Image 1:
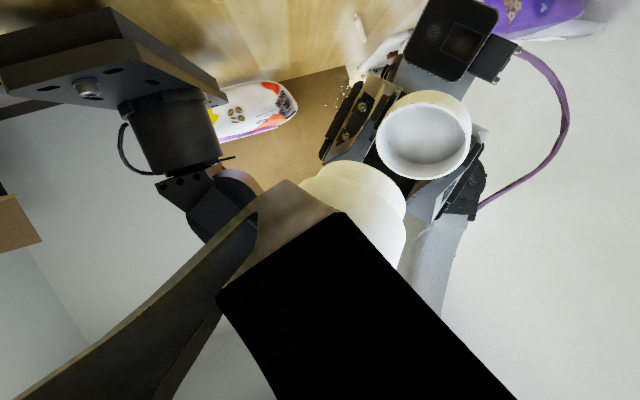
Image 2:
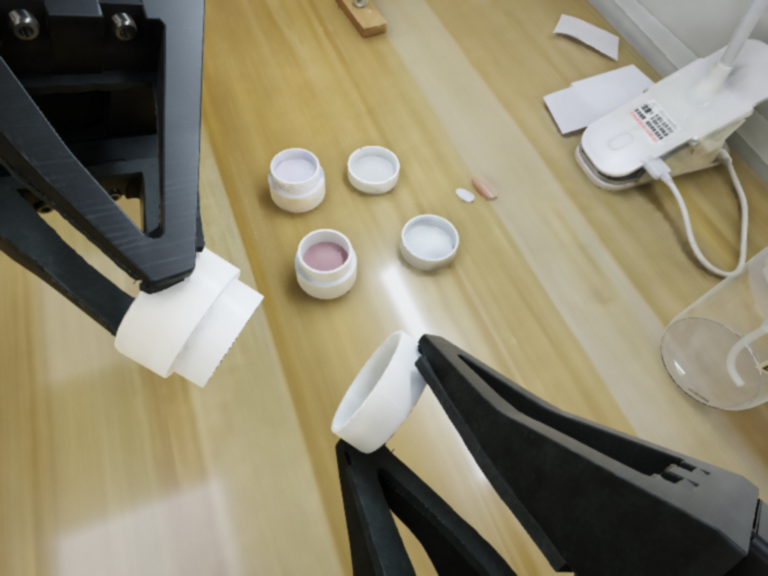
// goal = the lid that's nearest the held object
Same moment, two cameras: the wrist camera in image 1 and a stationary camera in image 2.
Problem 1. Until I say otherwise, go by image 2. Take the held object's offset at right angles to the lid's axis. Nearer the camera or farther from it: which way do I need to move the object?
Nearer the camera.
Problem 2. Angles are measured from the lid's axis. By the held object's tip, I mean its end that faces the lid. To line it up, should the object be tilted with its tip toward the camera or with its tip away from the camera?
Tilt it 3° with its tip toward the camera.
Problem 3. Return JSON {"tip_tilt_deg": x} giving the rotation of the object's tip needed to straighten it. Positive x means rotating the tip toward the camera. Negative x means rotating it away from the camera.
{"tip_tilt_deg": 3}
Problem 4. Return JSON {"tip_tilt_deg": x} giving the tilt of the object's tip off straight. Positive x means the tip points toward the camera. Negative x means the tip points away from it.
{"tip_tilt_deg": -3}
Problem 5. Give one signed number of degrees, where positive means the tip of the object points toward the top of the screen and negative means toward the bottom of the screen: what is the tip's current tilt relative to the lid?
3
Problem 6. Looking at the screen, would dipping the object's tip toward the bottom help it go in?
Yes
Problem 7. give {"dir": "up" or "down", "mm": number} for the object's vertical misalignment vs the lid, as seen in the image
{"dir": "down", "mm": 11.8}
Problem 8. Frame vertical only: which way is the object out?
Toward the bottom
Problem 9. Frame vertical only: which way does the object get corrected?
Toward the top
